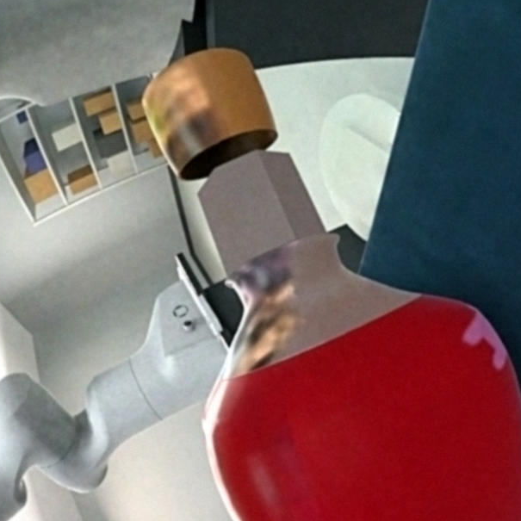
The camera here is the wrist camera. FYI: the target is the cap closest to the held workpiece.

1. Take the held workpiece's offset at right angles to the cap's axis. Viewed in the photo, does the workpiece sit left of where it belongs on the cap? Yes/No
No
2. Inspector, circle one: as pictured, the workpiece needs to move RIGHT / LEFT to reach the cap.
Left
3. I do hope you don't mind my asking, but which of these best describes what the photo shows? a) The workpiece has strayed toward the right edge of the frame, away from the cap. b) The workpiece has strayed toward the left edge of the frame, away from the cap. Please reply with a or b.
a
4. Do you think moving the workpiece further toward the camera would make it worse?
Yes
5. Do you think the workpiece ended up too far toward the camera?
Yes
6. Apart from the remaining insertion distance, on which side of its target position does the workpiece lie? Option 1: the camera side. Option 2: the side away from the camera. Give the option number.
1
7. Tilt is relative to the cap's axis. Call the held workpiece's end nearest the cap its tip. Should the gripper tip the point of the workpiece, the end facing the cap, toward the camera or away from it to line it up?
Toward the camera
